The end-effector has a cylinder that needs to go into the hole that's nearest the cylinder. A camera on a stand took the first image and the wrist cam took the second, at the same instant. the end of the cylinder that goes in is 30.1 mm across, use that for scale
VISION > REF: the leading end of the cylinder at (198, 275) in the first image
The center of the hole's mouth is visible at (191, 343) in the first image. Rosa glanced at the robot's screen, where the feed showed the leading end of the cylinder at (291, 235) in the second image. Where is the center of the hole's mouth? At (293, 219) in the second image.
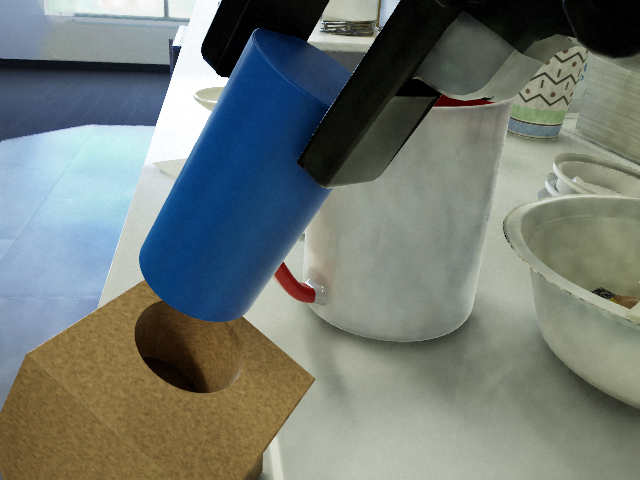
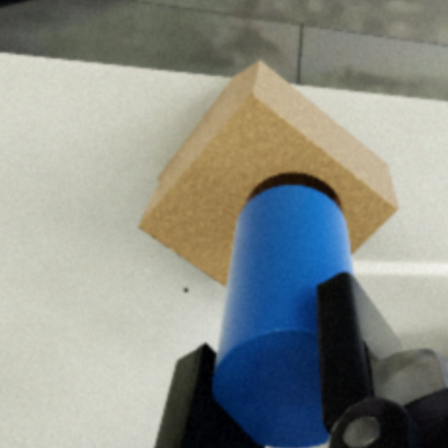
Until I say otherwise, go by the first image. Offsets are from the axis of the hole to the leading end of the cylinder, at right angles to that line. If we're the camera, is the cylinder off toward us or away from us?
toward us

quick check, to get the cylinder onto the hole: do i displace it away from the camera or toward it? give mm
away from the camera, 4.0 mm

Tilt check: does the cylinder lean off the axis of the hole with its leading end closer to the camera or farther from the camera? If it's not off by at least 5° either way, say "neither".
neither

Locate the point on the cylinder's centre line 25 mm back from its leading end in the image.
(245, 199)

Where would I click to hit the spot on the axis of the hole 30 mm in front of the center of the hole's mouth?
(240, 270)

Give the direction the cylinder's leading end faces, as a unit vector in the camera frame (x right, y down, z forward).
[-0.52, 0.70, 0.49]

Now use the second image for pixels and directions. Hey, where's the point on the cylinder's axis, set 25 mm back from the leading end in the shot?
(290, 290)

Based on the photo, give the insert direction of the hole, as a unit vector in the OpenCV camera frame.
[-0.01, -0.42, 0.91]

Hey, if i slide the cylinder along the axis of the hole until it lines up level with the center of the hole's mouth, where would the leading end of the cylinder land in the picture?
(293, 193)

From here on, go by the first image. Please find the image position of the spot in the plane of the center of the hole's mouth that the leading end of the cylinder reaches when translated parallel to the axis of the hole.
(159, 337)
